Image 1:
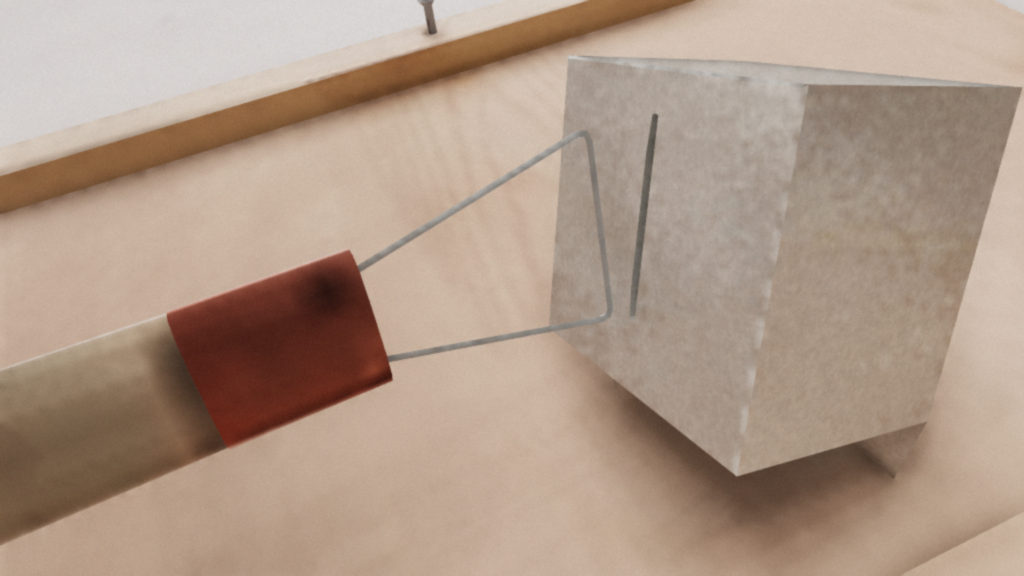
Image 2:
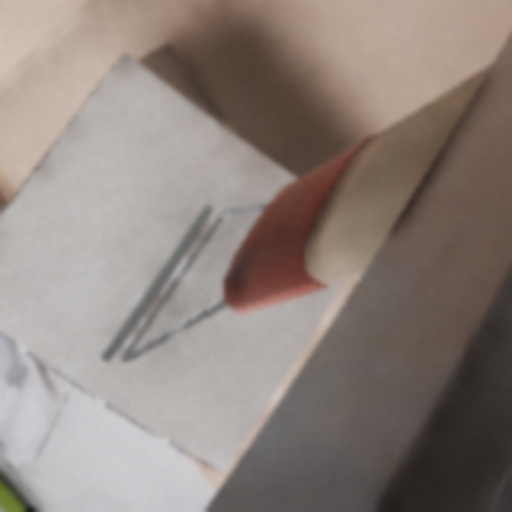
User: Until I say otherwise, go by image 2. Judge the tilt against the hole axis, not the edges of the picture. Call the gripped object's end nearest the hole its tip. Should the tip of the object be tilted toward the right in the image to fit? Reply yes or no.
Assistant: yes
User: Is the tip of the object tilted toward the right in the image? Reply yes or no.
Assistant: no
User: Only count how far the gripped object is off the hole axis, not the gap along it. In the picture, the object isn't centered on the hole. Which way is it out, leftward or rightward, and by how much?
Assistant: Rightward, 1.7 mm
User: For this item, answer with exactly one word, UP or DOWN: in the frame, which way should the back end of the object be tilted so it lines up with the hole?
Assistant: DOWN
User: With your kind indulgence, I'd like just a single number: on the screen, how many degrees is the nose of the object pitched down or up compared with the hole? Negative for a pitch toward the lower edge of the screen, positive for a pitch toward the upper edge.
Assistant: -12.4°
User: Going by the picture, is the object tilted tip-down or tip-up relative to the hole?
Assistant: tip-down
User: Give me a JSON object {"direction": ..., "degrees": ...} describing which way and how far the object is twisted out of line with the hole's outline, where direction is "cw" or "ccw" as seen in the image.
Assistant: {"direction": "cw", "degrees": 3.0}
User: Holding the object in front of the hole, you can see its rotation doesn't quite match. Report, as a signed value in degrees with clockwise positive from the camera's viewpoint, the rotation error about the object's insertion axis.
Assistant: +3.0 degrees
